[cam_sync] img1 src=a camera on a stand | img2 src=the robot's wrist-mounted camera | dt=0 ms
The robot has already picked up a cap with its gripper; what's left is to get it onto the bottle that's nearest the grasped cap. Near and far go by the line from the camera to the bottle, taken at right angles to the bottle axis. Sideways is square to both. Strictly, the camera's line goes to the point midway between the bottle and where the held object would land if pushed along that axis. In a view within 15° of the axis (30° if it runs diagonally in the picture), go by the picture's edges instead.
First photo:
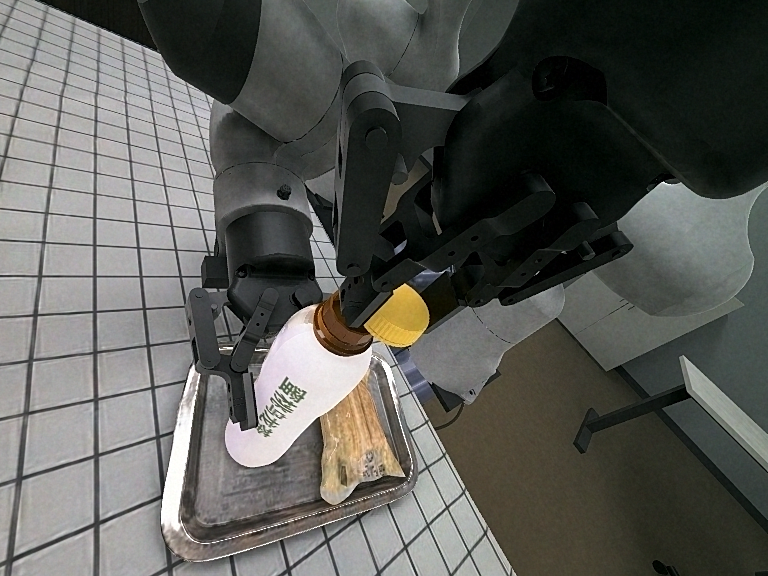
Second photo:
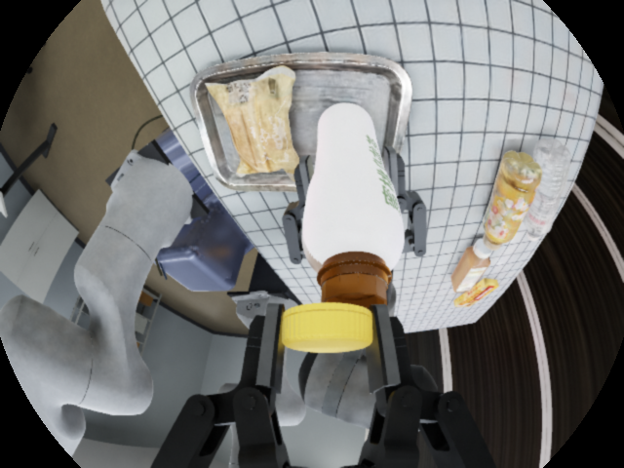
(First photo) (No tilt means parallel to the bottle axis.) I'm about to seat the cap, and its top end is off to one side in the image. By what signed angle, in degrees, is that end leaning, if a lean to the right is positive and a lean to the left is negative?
-3°
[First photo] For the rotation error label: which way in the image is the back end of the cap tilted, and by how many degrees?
Left, 3°
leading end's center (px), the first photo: (388, 317)
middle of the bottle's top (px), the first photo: (356, 310)
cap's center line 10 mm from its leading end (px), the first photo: (397, 306)
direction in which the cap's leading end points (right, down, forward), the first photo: [-0.47, 0.66, 0.59]
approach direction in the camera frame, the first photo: [-0.52, 0.63, 0.57]
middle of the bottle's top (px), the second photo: (354, 306)
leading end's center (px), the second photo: (327, 317)
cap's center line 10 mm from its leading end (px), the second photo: (327, 338)
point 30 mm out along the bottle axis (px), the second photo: (353, 365)
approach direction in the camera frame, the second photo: [0.09, -0.77, 0.63]
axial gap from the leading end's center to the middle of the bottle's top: 9.8 mm
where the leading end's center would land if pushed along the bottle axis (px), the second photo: (328, 297)
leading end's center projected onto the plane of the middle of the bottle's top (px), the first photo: (380, 327)
